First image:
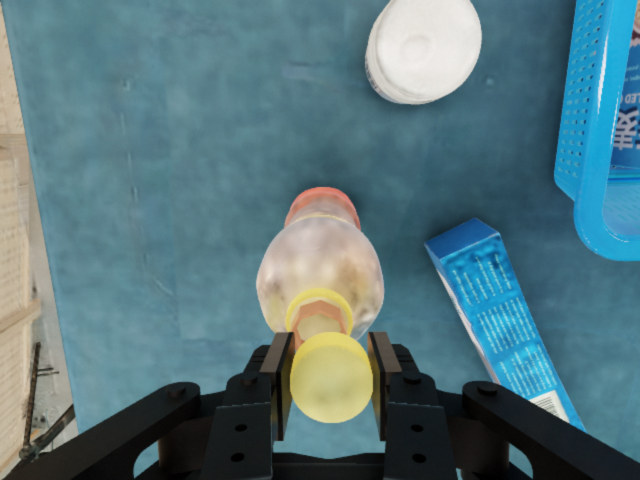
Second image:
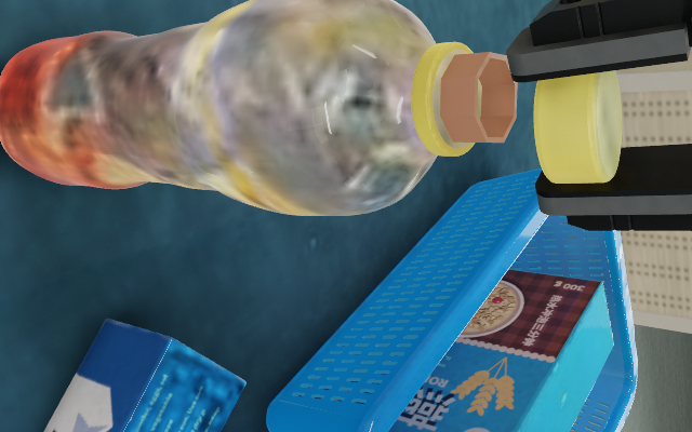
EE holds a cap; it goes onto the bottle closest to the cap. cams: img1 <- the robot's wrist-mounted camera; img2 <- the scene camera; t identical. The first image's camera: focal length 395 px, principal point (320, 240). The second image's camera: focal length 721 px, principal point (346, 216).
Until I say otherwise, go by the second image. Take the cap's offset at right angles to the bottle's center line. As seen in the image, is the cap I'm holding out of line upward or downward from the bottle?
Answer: downward
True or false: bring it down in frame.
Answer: False
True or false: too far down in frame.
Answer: True
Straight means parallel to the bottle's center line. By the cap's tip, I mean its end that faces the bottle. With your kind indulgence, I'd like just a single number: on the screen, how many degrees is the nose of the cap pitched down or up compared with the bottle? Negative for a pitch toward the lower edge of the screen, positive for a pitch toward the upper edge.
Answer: -3°
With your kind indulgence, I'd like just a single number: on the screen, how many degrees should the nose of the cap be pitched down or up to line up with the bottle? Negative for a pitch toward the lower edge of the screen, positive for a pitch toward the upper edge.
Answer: +3°
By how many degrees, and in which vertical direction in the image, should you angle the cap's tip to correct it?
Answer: 3° up
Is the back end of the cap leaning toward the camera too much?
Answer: No
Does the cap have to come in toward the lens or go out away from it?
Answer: out
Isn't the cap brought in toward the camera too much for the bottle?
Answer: Yes
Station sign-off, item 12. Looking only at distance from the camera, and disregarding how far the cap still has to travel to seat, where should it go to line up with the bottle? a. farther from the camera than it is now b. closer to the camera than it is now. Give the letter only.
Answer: a
